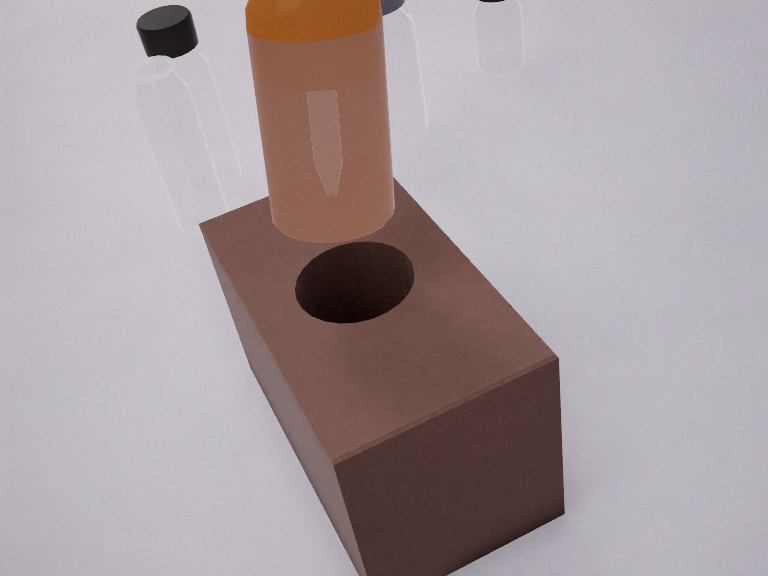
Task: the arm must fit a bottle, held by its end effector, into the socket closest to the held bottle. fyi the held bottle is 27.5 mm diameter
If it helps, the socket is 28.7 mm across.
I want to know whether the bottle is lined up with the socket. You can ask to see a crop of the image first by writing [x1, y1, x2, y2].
[140, 0, 610, 470]
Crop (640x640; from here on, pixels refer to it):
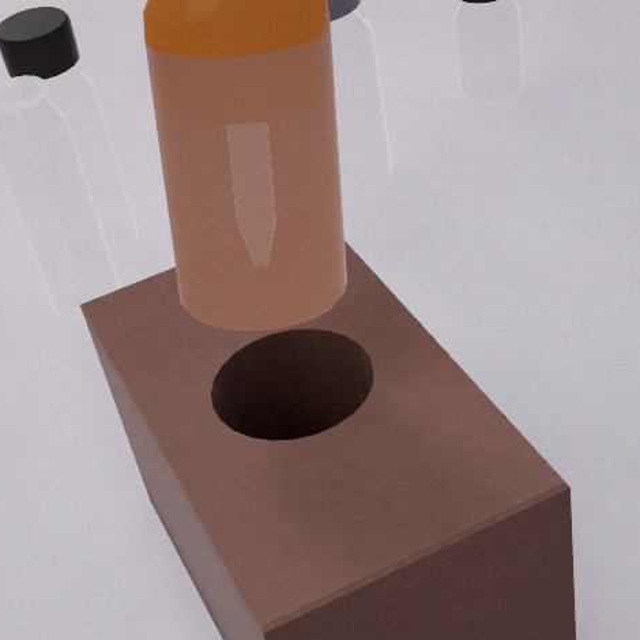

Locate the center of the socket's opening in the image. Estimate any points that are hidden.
(292, 382)

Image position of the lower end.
(263, 295)

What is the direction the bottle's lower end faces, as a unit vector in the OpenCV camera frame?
[0.06, 0.87, 0.50]

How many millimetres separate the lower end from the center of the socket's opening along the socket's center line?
18.8 mm

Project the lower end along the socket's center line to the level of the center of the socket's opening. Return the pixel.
(283, 379)

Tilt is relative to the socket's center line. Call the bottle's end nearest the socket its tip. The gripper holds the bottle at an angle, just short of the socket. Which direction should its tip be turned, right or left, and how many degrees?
Right, 7 degrees

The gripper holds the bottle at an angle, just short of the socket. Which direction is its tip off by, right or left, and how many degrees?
Left, 7 degrees

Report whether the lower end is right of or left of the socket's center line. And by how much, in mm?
left, 1.3 mm

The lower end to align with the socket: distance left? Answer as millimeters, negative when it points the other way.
-1.3

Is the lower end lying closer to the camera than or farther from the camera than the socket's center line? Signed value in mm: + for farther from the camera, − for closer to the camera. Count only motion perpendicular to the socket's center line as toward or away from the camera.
1.1

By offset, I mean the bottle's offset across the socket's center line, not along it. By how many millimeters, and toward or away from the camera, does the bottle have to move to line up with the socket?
1.1 mm toward the camera.

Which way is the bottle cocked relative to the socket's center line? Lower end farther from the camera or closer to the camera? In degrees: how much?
closer, 11°
